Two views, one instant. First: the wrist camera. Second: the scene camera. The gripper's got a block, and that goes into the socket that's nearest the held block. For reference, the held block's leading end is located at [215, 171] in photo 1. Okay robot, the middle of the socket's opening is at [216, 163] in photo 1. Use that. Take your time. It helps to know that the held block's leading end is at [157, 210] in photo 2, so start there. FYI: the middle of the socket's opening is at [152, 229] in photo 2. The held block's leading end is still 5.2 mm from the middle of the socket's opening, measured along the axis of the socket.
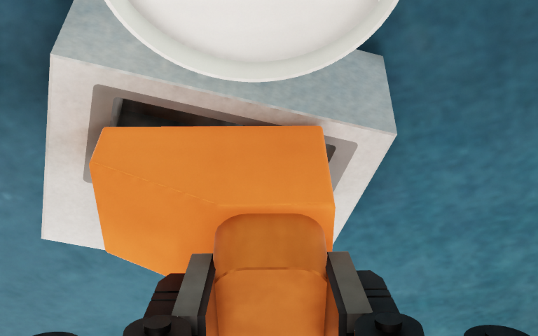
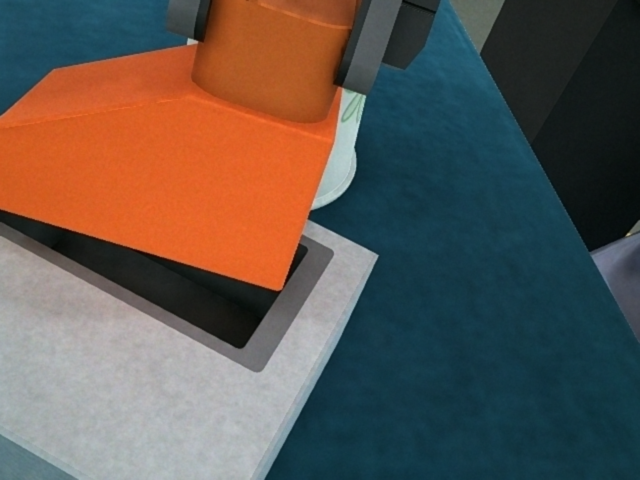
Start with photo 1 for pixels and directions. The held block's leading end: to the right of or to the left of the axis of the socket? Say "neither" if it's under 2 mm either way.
neither
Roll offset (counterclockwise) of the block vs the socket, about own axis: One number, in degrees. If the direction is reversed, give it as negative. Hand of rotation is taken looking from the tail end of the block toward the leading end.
16
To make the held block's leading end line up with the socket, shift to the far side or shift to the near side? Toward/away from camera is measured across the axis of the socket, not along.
Far side
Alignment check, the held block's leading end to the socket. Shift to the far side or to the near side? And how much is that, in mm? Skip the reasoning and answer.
Far side, 1.6 mm
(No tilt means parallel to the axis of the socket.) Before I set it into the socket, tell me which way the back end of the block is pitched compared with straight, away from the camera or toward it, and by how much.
Toward the camera by 11°
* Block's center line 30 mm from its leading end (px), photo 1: [208, 235]
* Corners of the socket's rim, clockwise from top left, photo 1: [113, 96], [337, 146], [301, 218], [102, 178]
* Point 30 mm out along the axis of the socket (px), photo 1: [207, 239]
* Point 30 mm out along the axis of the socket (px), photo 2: [163, 130]
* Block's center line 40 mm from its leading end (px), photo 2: [190, 47]
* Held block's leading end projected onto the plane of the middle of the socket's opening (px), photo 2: [155, 225]
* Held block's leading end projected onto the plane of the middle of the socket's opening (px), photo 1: [216, 159]
